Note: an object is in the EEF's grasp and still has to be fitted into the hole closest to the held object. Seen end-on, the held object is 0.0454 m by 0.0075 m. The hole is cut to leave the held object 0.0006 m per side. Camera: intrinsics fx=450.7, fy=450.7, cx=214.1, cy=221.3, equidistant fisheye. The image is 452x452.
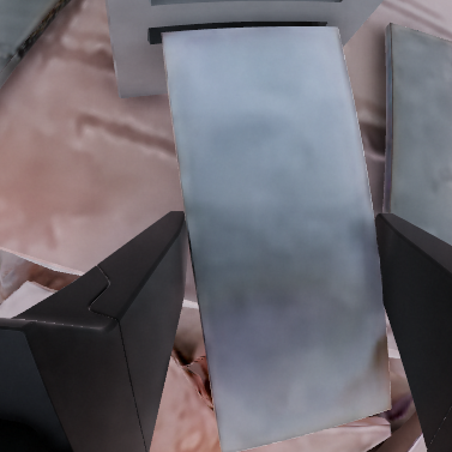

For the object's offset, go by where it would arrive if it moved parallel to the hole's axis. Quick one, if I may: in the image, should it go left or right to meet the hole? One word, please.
left

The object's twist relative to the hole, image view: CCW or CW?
CCW

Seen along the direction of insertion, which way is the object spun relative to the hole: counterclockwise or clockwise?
It's spun counterclockwise.

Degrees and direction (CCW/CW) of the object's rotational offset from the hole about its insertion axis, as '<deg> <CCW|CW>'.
2.7 CCW

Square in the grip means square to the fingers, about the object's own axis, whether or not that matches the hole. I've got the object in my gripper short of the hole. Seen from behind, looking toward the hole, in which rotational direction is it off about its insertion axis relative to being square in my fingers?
Clockwise

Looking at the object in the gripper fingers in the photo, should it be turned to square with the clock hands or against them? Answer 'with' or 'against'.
against
